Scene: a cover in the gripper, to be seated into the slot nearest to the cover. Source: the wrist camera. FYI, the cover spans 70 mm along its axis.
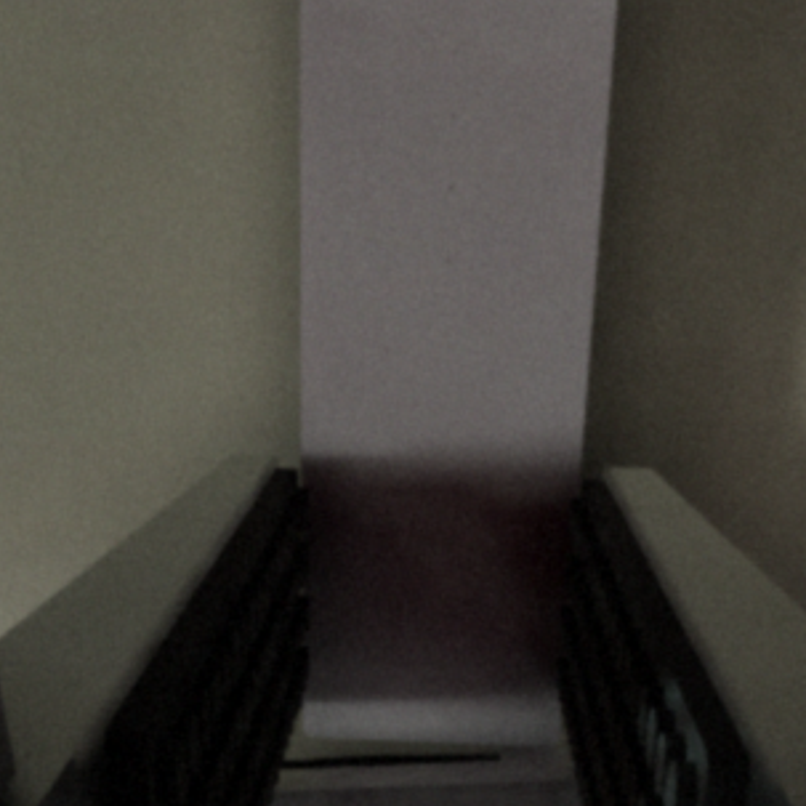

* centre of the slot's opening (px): (366, 760)
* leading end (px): (430, 740)
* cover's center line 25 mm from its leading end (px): (440, 470)
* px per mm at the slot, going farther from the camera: 2.5
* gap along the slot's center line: 1 mm
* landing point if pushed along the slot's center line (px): (431, 750)

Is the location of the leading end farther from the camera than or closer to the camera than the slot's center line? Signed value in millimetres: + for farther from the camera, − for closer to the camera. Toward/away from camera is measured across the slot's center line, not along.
3

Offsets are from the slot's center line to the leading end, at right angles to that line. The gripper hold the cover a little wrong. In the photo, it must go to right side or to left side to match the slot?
Left side

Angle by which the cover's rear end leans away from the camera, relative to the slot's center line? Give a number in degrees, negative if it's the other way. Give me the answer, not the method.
0

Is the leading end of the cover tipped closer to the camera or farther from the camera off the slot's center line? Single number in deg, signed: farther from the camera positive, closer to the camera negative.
0

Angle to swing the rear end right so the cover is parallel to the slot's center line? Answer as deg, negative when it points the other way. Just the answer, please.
-5

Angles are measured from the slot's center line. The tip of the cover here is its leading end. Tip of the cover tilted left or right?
Left
